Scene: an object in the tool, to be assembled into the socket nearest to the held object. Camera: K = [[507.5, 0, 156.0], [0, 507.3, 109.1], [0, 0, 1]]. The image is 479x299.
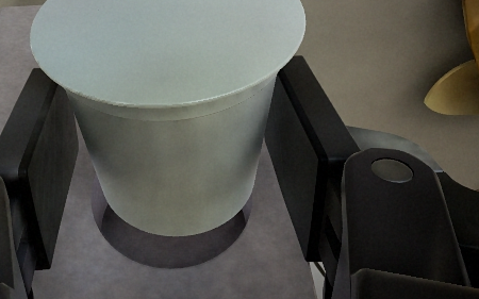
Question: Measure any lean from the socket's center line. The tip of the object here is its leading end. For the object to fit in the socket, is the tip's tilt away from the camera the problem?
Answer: No
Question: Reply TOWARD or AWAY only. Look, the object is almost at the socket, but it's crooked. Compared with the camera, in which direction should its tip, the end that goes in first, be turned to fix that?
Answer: AWAY
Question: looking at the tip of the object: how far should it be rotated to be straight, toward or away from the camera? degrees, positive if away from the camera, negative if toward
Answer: +8°
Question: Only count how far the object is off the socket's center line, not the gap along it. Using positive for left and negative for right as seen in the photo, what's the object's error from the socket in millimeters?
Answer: -1.8 mm
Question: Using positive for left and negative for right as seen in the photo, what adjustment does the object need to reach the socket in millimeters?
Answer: +1.8 mm
